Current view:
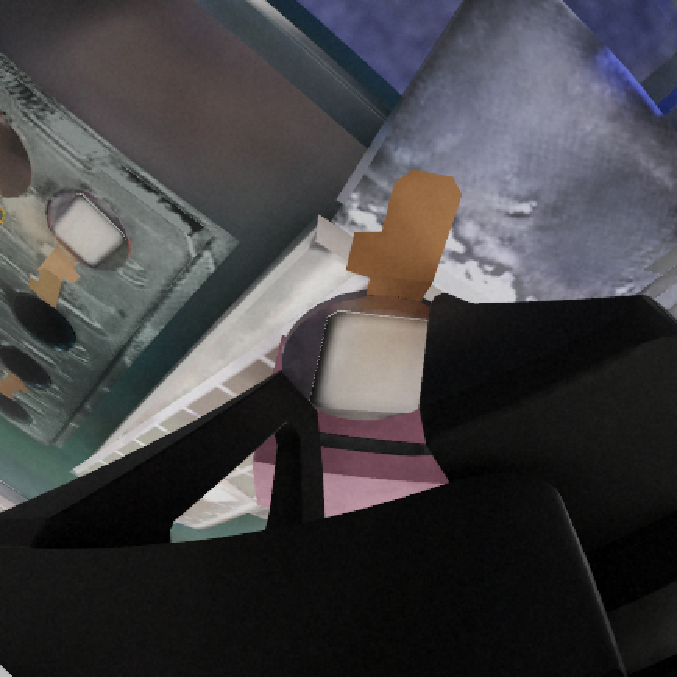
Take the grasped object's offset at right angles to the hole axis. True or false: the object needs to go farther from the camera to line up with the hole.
True

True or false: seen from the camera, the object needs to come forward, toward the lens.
False

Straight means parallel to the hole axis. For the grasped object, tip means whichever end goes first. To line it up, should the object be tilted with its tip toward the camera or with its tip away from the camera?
Tilt it 5° with its tip away from the camera.

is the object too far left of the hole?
yes

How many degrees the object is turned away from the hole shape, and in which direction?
7° counterclockwise

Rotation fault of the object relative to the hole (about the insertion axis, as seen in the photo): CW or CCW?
CCW
